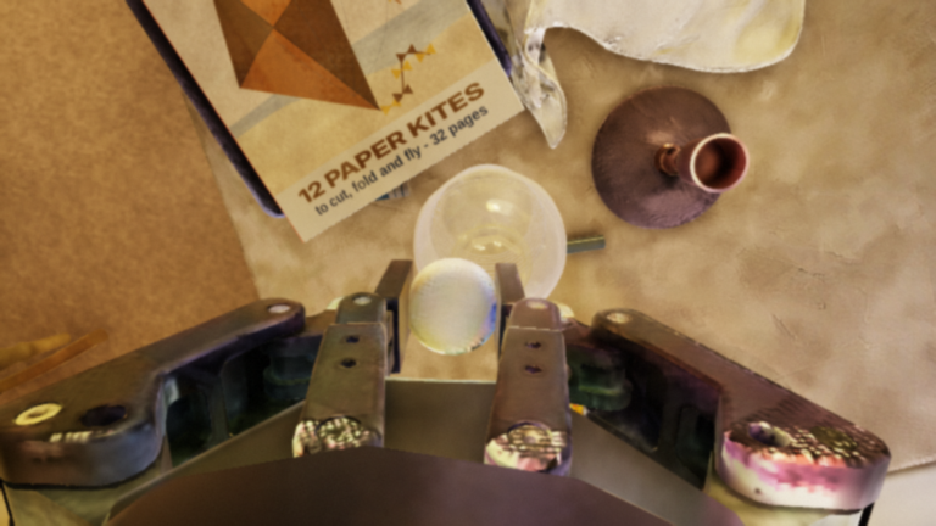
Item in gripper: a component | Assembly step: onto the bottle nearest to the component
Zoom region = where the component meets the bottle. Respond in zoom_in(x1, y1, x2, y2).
zoom_in(340, 170, 600, 430)
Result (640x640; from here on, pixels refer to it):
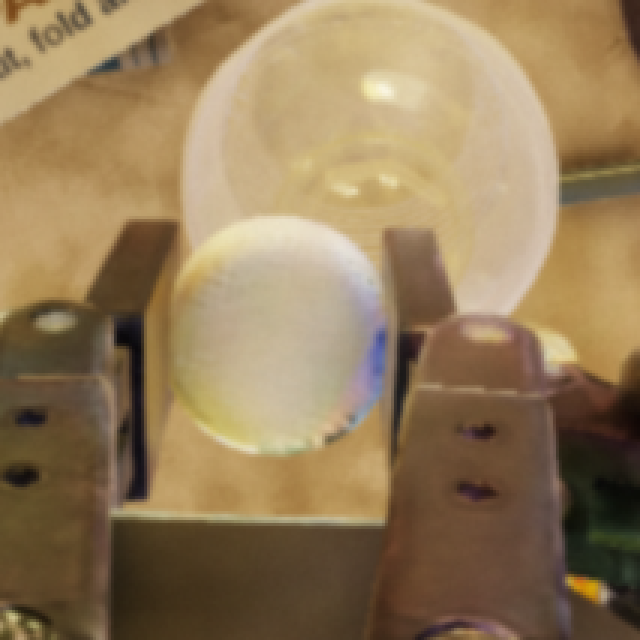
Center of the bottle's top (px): (373, 250)
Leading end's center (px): (279, 324)
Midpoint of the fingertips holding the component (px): (281, 295)
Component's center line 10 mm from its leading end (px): (277, 348)
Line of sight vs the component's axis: 17.4 degrees
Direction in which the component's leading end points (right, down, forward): [0.00, -0.23, 0.97]
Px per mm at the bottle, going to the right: 7.3

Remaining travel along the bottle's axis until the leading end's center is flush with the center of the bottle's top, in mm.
Unclear when looking along the axis: about 3 to 22 mm. A side view would settle it.
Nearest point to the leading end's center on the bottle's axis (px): (374, 270)

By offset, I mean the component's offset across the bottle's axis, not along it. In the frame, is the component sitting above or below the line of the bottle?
Below

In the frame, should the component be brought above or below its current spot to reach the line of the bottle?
Above
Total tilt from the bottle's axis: 1.8 degrees
